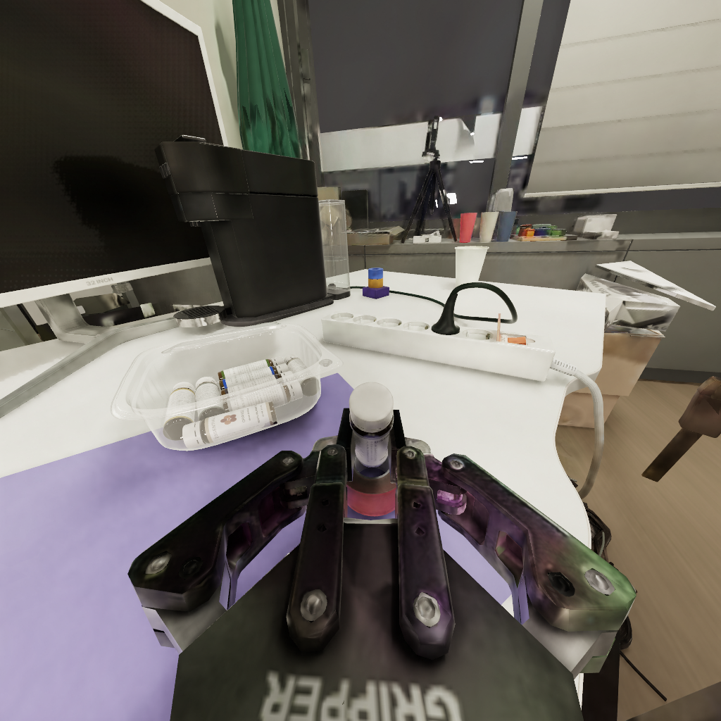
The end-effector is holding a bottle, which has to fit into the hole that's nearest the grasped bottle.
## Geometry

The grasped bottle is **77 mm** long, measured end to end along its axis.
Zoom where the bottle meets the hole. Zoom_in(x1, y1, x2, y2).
zoom_in(240, 290, 460, 510)
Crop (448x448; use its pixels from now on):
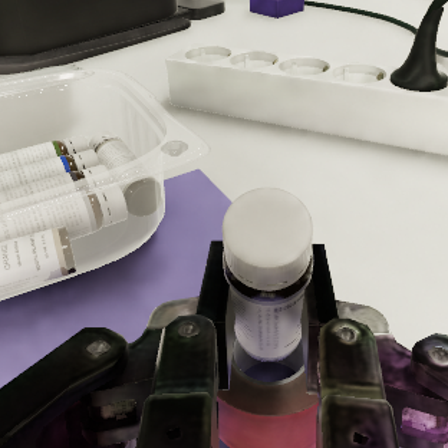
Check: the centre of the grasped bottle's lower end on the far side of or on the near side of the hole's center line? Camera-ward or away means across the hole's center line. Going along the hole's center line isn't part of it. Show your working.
Lower end at (268, 328), hole at (270, 348)
Gap along the axis ≈ 8.1 mm
Pushed straight in, it lands at (268, 344)
Its miss has a component of 4.0 px to the far side
Scale that way ≈ 2.31 px/mm
Offset = 4.0 / 2.31 = 1.7 mm
Answer: far side
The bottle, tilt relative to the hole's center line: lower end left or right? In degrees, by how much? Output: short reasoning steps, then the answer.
Lower end at (268, 328)
50 mm back along its center line: (268, 270)
If it were straight, that would be at (267, 211)
The difference has a component of 0.3 px right
At about 3.47 px/mm, that's 0.3 / 3.47 = 0.1 mm
Its tail end leans asin(0.1 / 50) = 0° that way
Answer: 0°
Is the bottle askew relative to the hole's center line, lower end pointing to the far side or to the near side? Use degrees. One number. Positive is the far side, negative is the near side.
25
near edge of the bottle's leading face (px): (269, 363)
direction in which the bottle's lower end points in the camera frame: [0.04, 0.60, 0.80]
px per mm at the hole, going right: 2.8
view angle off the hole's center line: 40°
